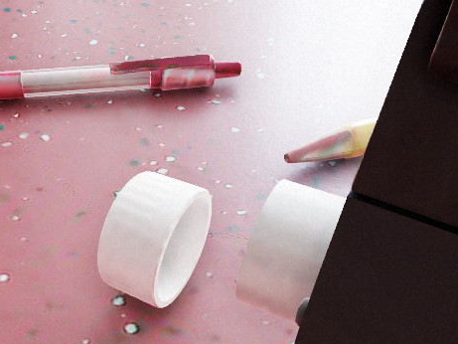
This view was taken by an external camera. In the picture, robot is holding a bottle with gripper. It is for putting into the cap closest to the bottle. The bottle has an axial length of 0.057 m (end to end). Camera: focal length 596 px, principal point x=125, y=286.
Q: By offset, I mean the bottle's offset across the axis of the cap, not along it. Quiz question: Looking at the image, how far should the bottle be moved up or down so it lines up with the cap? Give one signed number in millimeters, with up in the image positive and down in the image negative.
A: -7.8 mm

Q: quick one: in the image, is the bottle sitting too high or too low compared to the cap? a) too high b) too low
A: a

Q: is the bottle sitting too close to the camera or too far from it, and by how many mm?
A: too close to the camera, 14.3 mm

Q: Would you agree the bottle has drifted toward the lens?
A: Yes

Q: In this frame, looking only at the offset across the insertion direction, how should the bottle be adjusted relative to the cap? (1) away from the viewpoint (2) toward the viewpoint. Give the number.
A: 1
